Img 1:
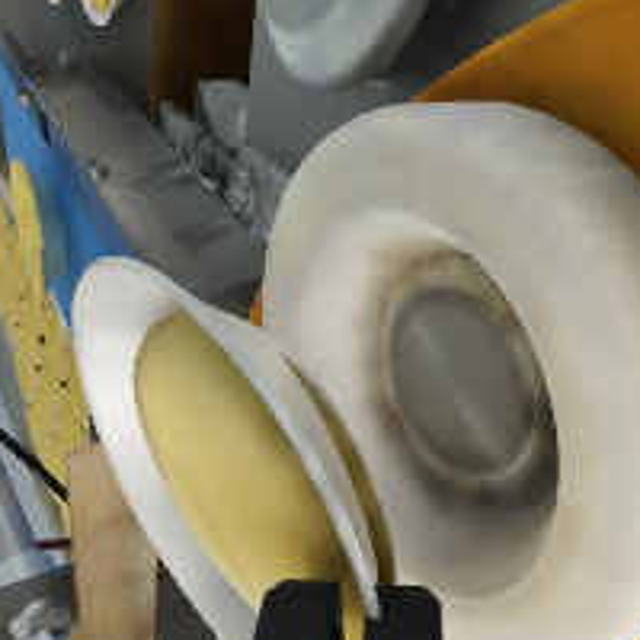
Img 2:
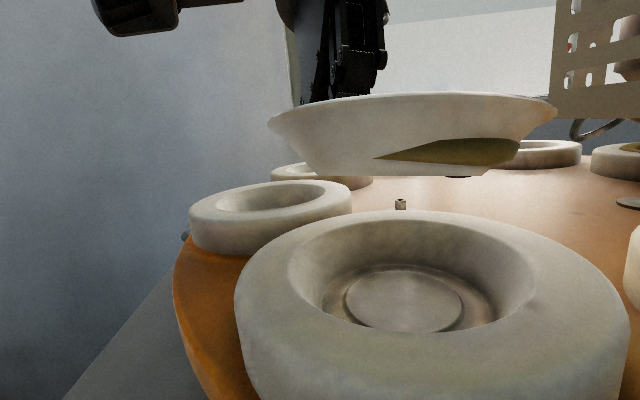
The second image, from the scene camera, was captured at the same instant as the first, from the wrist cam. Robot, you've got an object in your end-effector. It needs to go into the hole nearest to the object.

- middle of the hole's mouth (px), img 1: (401, 409)
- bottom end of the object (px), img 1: (277, 453)
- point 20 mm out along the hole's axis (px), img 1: (308, 440)
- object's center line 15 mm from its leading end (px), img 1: (198, 501)
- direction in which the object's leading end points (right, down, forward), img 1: [0.72, -0.40, 0.57]
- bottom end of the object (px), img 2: (394, 175)
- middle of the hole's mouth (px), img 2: (399, 256)
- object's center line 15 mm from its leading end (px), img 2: (395, 124)
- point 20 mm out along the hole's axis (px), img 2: (397, 196)
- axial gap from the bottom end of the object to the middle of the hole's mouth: 26.5 mm
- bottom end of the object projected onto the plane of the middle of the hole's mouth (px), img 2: (397, 255)
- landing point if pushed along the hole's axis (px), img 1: (404, 410)

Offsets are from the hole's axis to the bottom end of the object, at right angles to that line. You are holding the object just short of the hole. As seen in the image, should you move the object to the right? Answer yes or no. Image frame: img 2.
Yes

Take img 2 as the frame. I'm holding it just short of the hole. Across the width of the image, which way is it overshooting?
To the left.

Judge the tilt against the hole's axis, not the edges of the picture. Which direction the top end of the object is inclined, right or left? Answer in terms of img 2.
It is inclined to the right.

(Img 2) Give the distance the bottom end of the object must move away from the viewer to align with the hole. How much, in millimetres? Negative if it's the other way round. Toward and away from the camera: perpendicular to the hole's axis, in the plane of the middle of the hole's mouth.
-0.5

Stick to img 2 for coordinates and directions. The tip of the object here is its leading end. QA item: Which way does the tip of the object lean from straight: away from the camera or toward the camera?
The tip leans 11° toward the camera.

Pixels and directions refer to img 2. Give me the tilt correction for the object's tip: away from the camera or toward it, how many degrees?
Away from the camera, 11°

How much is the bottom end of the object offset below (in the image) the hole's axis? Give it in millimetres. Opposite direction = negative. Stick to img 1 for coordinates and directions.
0.3

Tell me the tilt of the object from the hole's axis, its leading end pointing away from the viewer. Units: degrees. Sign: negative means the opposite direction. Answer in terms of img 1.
1
